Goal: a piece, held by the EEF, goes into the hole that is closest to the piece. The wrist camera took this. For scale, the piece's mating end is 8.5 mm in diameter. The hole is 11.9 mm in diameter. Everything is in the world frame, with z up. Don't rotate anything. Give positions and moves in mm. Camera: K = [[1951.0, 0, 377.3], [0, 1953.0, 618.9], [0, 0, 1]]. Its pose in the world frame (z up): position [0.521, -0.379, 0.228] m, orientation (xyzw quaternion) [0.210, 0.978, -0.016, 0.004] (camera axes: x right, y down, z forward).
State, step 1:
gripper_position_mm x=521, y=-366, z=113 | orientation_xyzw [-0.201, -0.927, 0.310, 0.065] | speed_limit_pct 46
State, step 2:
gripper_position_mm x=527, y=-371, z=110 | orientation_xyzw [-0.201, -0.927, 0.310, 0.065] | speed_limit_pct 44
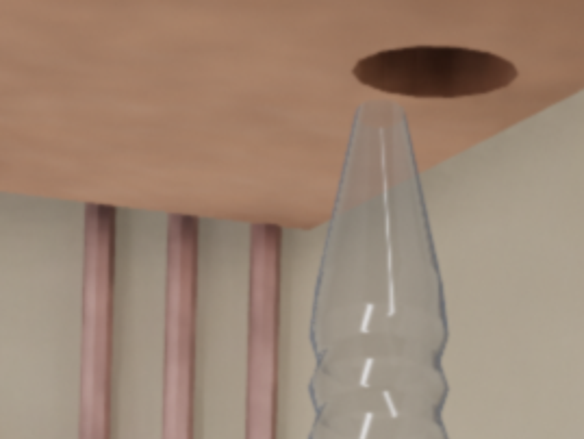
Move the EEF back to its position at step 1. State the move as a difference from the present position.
x=-6, y=5, z=3

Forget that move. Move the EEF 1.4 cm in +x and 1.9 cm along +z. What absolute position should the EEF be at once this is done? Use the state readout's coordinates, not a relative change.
x=541, y=-371, z=129
